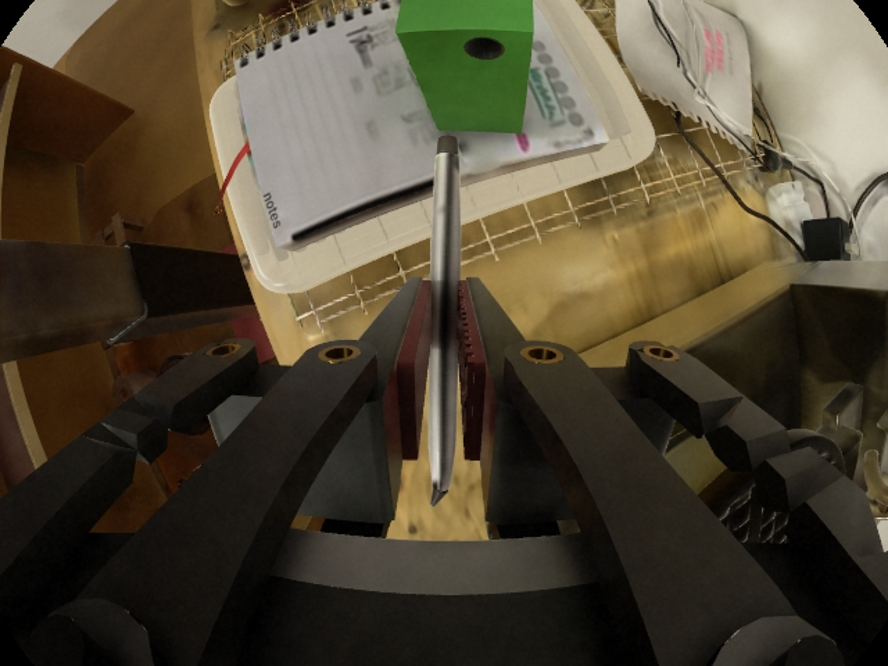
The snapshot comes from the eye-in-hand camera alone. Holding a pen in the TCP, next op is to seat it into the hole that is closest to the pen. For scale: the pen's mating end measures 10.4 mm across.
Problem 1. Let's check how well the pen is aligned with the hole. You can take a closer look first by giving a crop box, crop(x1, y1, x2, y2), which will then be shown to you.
crop(270, 0, 580, 310)
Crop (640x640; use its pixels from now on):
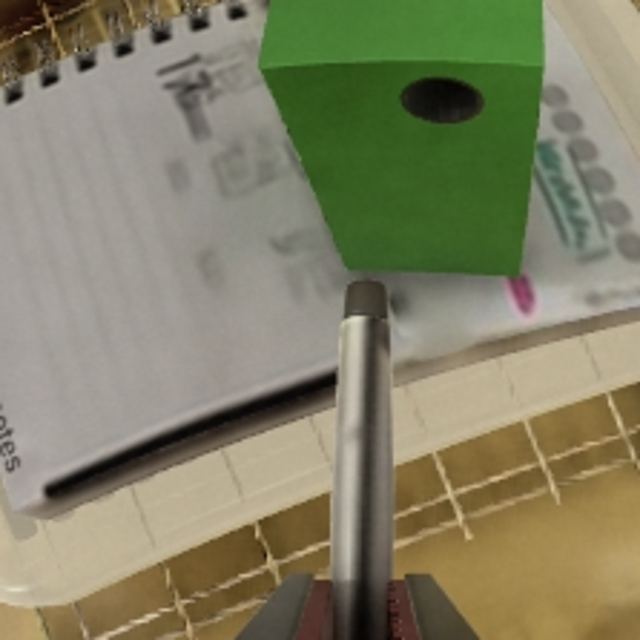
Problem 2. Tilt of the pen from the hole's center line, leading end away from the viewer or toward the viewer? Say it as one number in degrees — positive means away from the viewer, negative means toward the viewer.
-3
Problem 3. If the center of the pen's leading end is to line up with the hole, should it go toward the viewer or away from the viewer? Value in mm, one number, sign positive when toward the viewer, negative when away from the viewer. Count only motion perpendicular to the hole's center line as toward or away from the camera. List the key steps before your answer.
Leading end at (366, 284), hole at (442, 101)
Gap along the axis ≈ 35.2 mm
Pushed straight in, it lands at (380, 126)
Its miss has a component of 30.0 px away from the viewer
Scale that way ≈ 3.02 px/mm
Offset = 30.0 / 3.02 = 9.9 mm
So: 9.9
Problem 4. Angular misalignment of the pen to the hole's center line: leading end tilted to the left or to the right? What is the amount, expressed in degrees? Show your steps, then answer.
Leading end at (366, 284)
50 mm back along its center line: (361, 567)
If it were straight, that would be at (343, 566)
The difference has a component of 17.5 px to the right
At about 6.0 px/mm, that's 17.5 / 6.0 = 2.9 mm
Its back end leans asin(2.9 / 50) = 3° that way, so its leading end points to the left
So: Left, 3°
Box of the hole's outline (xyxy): [405, 79, 478, 120]
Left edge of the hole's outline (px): (404, 97)
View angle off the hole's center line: 52°
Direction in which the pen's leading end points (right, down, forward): [0.02, -0.99, -0.17]
